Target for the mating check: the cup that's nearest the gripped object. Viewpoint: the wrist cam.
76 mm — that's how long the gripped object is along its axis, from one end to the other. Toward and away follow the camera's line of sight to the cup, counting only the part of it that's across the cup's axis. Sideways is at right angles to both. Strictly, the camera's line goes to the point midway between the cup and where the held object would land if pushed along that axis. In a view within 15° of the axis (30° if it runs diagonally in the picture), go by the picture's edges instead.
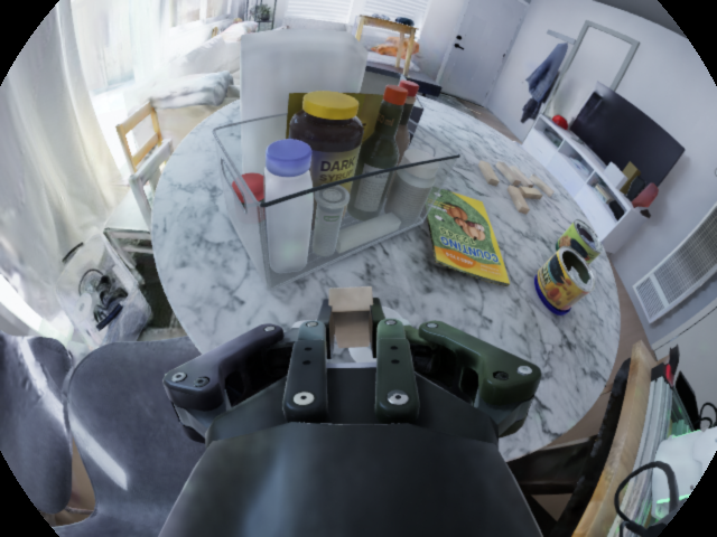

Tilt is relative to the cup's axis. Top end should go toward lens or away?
away
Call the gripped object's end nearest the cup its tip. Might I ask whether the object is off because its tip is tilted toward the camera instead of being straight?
No
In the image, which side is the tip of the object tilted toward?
Right
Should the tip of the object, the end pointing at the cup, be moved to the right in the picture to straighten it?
No
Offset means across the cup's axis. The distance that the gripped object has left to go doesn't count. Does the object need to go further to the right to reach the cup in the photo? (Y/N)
Y
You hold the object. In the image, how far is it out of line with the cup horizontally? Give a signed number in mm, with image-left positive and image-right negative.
+16.9 mm
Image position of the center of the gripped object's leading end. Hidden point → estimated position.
(353, 338)
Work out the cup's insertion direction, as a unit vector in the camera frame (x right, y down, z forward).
[-0.20, 0.58, 0.79]
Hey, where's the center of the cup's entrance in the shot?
(382, 329)
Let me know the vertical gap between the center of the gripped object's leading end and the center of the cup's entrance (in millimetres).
6.8 mm
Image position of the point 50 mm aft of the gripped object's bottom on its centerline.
(351, 316)
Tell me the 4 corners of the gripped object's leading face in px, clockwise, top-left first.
(337, 330), (368, 329), (369, 347), (338, 348)
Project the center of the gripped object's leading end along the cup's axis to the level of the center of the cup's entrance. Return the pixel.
(351, 341)
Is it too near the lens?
Yes
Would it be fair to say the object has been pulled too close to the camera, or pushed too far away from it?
pulled
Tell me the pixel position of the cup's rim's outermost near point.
(370, 349)
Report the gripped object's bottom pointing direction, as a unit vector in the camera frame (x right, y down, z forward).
[0.00, 0.52, 0.85]
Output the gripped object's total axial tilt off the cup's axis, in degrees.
12°
